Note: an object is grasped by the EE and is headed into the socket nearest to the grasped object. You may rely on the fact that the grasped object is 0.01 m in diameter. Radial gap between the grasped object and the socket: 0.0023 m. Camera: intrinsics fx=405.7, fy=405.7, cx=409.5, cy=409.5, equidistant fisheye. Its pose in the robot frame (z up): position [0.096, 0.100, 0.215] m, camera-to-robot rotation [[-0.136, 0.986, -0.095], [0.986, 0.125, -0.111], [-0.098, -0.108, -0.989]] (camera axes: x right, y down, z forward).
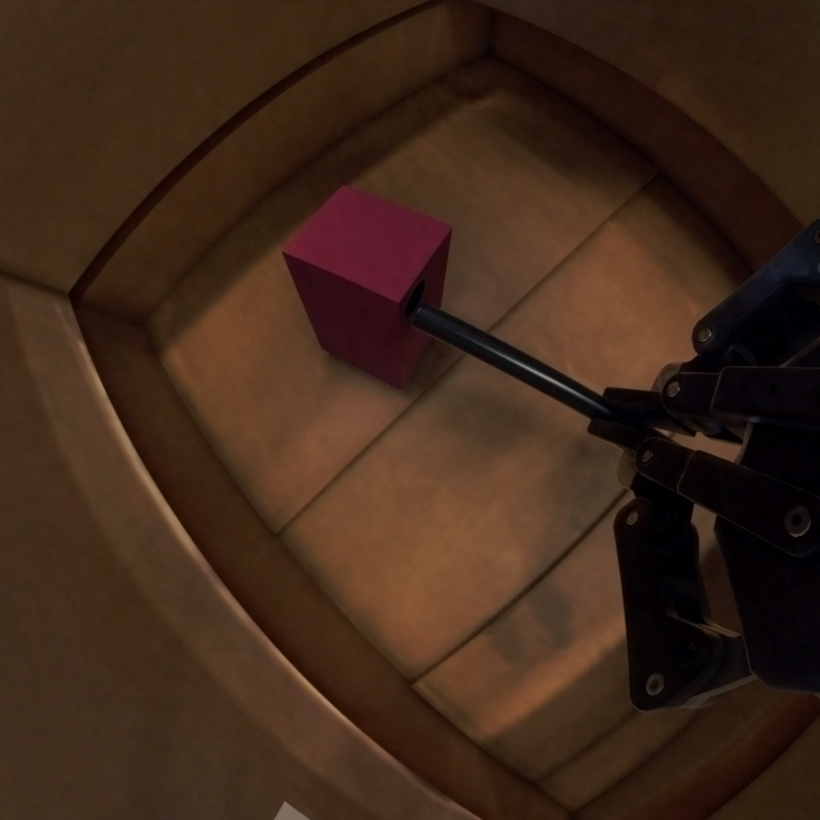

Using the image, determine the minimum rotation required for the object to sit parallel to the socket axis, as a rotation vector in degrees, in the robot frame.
[10, -4, -3]
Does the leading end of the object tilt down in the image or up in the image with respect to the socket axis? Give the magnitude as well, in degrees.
0 deg
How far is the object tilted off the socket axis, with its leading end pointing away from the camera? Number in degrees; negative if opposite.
-11
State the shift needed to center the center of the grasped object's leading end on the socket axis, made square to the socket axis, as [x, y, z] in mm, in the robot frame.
[-4.2, 1.6, 0.3]
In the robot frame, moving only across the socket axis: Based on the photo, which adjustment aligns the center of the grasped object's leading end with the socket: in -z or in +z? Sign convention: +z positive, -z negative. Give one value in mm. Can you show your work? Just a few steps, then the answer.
Move down in the image ≈ -4.4 mm, along [0.90, -0.34, -0.28]
Move away from the camera ≈ 1.0 mm, along [-0.27, 0.10, -0.96]
z: -4.4 × -0.28 + 1.0 × -0.96 = 0.3 mm
So: 0.3
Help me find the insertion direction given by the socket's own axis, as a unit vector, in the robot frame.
[-0.36, -0.93, 0.00]
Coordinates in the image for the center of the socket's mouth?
(415, 298)
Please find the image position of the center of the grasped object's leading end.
(416, 313)
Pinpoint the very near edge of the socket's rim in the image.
(410, 296)
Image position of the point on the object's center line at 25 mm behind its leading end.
(479, 344)
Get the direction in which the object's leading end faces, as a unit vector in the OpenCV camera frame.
[-0.90, -0.43, -0.05]
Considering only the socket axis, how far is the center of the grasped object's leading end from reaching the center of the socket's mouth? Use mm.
2.7 mm
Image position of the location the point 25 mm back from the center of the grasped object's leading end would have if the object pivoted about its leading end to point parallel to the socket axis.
(480, 344)
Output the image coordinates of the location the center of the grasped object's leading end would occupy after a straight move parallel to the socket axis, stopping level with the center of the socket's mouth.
(409, 309)
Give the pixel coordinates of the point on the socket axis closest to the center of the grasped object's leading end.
(422, 302)
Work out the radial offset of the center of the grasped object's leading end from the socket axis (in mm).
4.5
